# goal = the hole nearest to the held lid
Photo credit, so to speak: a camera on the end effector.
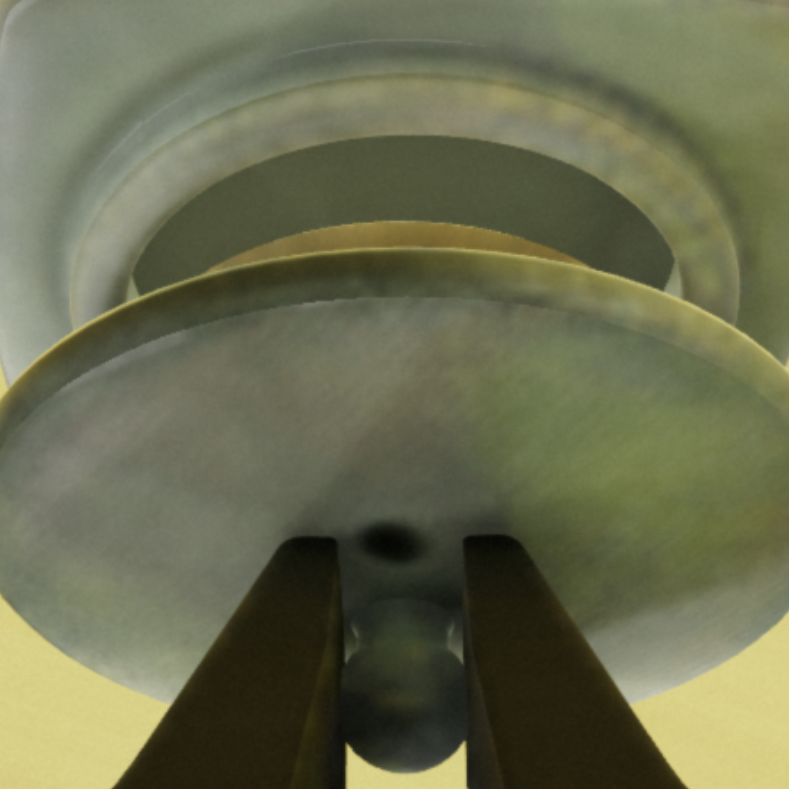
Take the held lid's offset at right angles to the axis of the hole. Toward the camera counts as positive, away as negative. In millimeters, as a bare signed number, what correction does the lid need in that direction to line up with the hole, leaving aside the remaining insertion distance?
-3.2
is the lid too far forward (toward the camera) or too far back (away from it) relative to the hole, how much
too far forward, 3.2 mm
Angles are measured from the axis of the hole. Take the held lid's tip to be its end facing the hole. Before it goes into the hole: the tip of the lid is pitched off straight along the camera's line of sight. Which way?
Toward the lens
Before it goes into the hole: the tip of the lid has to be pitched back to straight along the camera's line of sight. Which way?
Away from the lens
